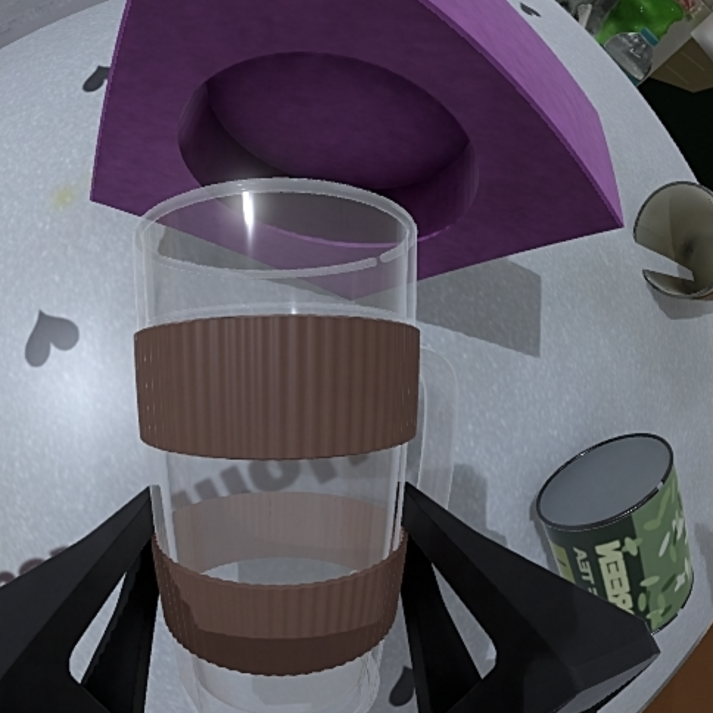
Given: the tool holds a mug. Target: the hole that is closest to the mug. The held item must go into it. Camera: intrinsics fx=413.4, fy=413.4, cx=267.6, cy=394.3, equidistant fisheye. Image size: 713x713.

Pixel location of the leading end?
[274, 238]
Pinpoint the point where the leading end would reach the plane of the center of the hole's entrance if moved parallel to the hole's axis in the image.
[288, 185]
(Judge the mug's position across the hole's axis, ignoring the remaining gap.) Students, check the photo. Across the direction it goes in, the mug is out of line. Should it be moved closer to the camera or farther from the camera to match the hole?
Closer
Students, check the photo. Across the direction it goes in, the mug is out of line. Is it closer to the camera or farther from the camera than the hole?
Farther
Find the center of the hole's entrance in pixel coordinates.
[323, 173]
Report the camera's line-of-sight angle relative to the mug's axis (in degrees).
71.4°
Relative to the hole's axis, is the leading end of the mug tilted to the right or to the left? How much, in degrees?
Left, 14.3°
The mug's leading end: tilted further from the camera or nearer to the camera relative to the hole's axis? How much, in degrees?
Nearer, 8.9°
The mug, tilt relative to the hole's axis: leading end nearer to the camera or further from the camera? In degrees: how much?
Nearer, 8.9°
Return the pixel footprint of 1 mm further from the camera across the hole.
2.3
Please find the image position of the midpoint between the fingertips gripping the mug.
[278, 502]
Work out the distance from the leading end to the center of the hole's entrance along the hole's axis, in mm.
17.4 mm
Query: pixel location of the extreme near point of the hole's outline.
[360, 59]
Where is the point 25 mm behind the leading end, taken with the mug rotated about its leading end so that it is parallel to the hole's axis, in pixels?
[251, 327]
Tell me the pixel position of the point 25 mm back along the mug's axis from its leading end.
[276, 333]
